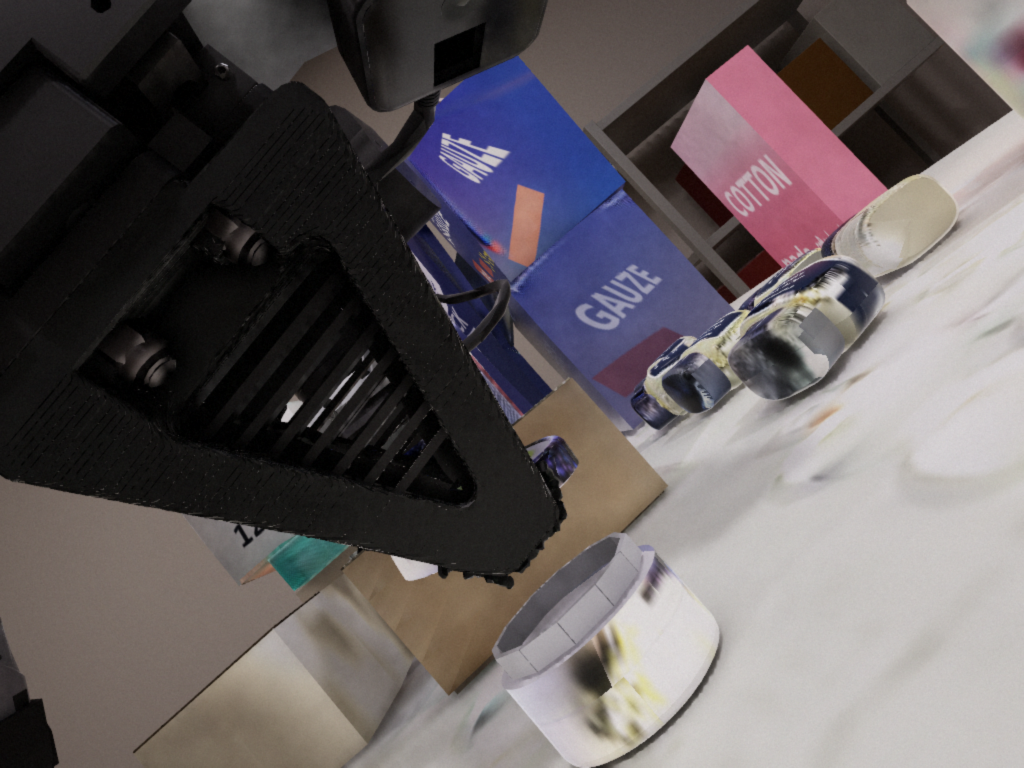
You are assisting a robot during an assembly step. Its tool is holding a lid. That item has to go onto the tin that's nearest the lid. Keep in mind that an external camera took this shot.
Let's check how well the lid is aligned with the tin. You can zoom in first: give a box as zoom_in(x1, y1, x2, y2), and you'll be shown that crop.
zoom_in(400, 370, 750, 720)
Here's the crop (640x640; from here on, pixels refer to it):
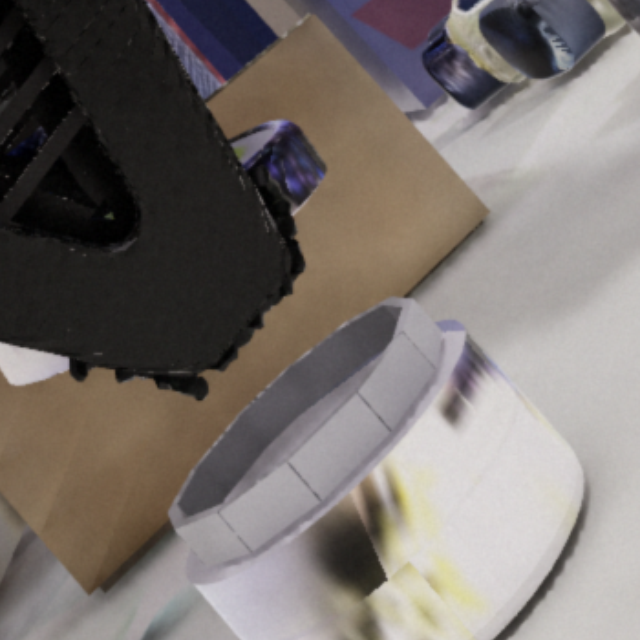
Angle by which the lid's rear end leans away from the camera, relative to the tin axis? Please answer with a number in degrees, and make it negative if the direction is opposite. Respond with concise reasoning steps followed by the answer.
If it were straight, the lid would be seen about 87° from end-on
It's seen about 80° from end-on
Its rear end leans 87 - 80 = 7° closer to the camera, so its bottom points farther from the camera
=> -7
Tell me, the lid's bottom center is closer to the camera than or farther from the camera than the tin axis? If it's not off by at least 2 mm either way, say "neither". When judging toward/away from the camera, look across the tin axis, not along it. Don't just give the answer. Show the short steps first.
Bottom at (168, 270), tin at (288, 405)
Gap along the axis ≈ 19.5 mm
Pushed straight on, it lands at (286, 406)
Its miss has a component of 1.2 px farther from the camera
Scale that way ≈ 1.88 px/mm
Offset = 1.2 / 1.88 = 0.6 mm
=> neither
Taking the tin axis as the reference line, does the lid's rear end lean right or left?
right
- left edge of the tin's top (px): (165, 521)
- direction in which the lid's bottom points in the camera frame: [0.55, 0.83, 0.02]
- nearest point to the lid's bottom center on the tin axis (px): (170, 269)
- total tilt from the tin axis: 10°
